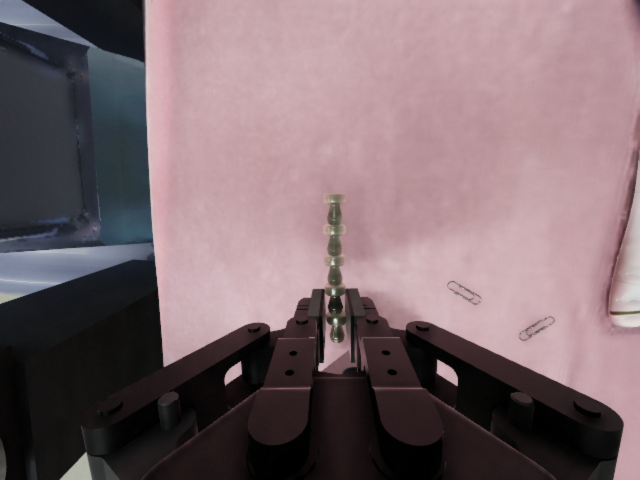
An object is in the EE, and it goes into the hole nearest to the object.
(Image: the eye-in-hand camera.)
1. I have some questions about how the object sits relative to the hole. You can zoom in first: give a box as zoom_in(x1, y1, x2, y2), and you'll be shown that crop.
zoom_in(230, 260, 400, 430)
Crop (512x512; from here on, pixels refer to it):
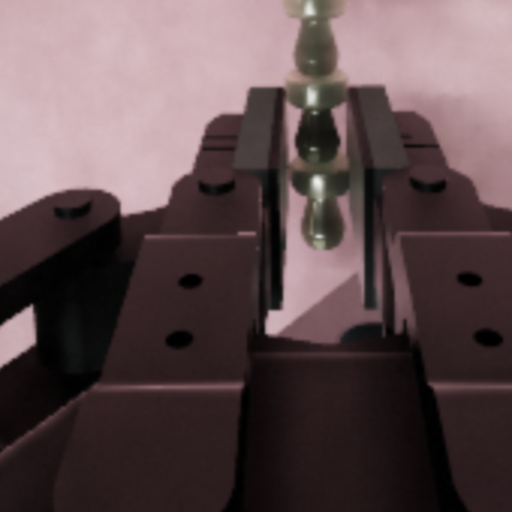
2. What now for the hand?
Shift the object 9.1 mm right and 2.0 mm to the far side. Then slide it straight in.
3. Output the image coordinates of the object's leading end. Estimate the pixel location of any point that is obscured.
(322, 243)
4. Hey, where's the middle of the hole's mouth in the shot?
(374, 344)
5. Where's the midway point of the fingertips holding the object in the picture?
(317, 152)
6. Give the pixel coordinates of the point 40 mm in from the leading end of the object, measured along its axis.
(319, 33)
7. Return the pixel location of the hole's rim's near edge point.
(376, 366)
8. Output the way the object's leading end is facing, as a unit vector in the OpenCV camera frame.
[0.03, 0.99, 0.16]
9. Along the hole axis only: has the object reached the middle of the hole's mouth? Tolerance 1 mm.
No
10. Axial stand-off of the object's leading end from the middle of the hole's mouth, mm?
21.7 mm
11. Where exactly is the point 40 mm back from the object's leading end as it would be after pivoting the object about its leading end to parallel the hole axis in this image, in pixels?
(315, 32)
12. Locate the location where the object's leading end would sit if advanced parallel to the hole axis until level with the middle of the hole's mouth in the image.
(326, 350)
